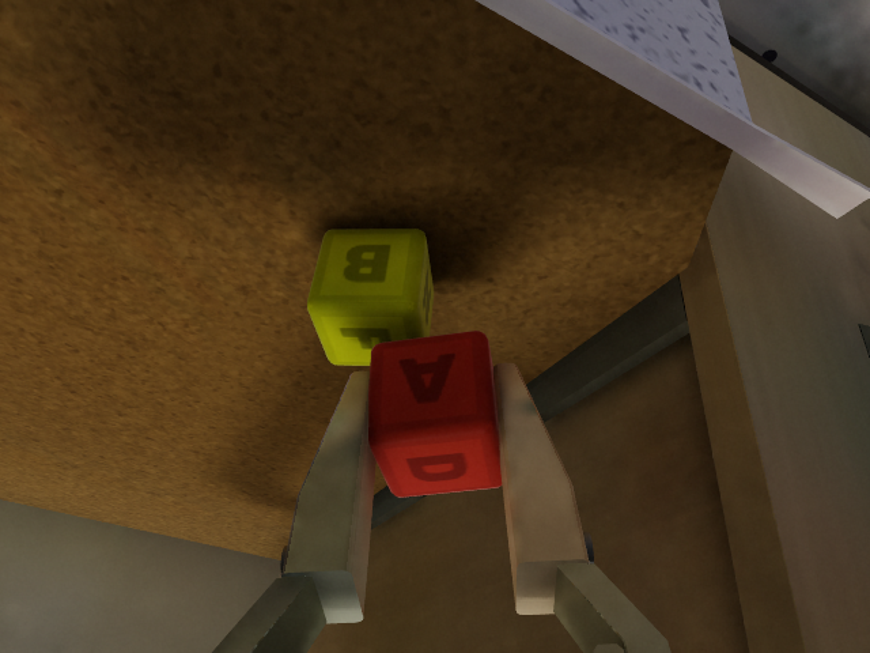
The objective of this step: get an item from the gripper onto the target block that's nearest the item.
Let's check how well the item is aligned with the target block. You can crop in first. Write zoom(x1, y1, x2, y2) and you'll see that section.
zoom(300, 270, 680, 650)
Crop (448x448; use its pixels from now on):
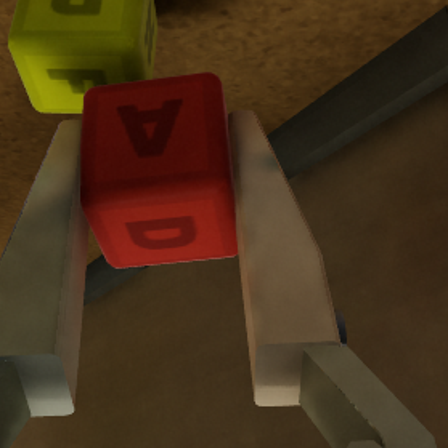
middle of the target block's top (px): [80, 84]
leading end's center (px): [161, 115]
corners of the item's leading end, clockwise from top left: [84, 83], [217, 66], [230, 144], [112, 158]
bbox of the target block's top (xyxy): [7, 47, 146, 117]
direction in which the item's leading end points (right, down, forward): [-0.02, -0.75, 0.66]
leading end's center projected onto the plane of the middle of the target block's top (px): [163, 88]
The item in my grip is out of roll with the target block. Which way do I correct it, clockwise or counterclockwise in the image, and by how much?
Clockwise, by 5°.
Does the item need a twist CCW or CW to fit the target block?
It needs a 5° twist CW.
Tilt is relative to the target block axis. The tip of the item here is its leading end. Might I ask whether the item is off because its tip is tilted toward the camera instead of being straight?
No
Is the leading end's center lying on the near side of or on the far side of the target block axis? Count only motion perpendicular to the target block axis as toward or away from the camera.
near side
